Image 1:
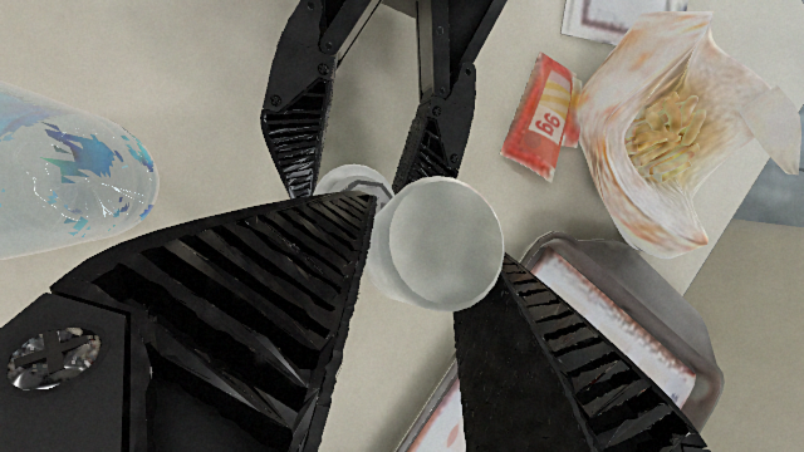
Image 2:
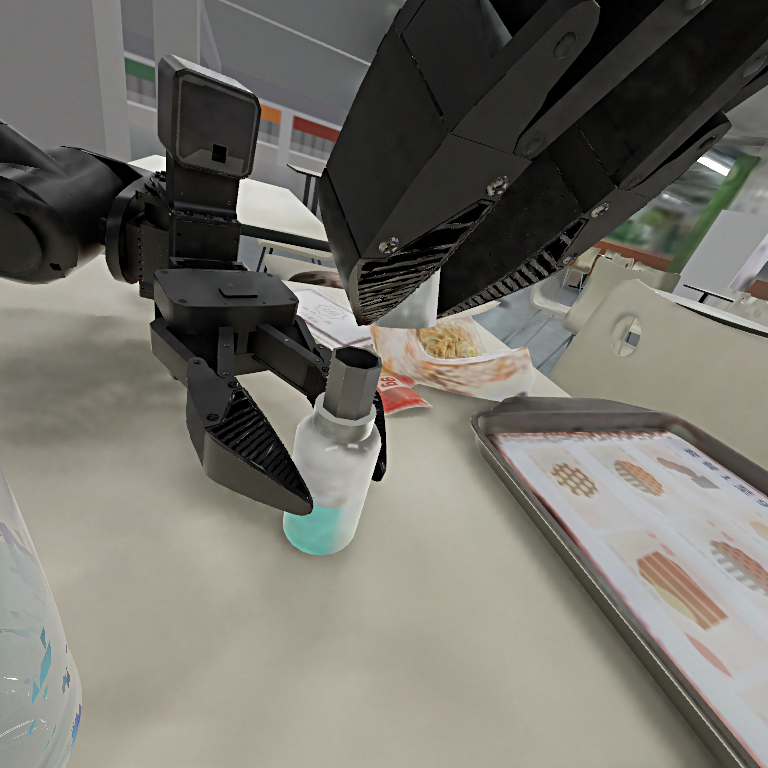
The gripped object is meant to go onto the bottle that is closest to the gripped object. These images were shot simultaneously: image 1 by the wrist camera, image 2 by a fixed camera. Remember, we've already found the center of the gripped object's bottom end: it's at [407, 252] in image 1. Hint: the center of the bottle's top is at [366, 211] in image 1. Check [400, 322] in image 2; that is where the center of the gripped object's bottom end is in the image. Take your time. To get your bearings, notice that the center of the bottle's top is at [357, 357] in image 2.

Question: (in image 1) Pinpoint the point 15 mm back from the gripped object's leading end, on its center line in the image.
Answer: [427, 246]
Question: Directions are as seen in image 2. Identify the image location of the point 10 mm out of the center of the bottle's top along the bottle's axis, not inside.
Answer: [362, 334]
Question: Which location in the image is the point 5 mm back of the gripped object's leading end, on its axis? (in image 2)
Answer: [401, 309]
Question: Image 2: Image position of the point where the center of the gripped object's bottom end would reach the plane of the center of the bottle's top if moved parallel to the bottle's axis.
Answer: [389, 362]
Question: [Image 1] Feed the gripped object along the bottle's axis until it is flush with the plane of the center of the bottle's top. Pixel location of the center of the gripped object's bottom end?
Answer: [393, 241]
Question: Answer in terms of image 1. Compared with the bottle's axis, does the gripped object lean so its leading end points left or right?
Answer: Left
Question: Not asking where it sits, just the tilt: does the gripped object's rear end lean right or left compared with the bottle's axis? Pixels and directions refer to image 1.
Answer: Right
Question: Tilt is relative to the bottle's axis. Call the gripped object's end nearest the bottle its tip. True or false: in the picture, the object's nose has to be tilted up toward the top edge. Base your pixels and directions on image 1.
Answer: True
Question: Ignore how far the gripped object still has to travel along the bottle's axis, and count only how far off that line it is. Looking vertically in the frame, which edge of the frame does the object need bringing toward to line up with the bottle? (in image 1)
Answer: The top edge
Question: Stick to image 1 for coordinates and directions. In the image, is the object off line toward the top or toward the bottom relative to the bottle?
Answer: Toward the bottom
